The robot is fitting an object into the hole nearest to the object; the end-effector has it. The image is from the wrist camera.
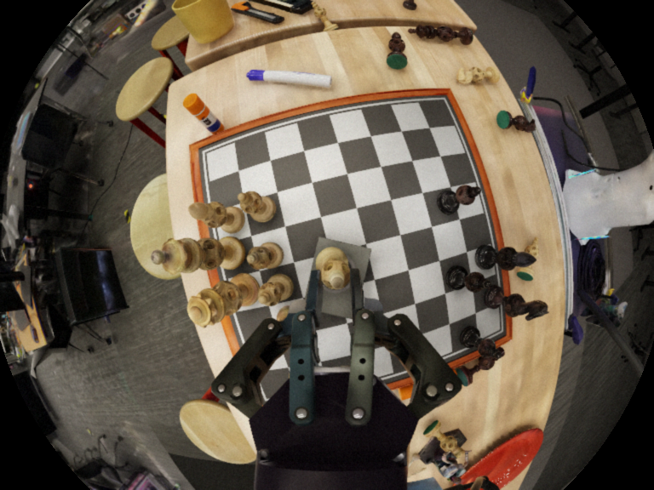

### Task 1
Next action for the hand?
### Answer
Swing the object's rear end 4° to the left and 8° toward the top of the picture, pivoting on its leading end. Move the object 3.8 mm to the right and 9.6 mm toward the bottom of the picture. Then guide it straight in.
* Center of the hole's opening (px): (335, 272)
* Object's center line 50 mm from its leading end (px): (336, 277)
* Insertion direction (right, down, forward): [0.02, 0.01, 1.00]
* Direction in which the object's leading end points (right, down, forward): [-0.05, -0.12, 0.99]
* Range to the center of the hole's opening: 21.6 cm
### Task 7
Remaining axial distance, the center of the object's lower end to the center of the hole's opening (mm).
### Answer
Unclear when looking along the axis: about 0 to 10 mm. A look from the side would help.
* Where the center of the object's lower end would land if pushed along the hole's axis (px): (331, 262)
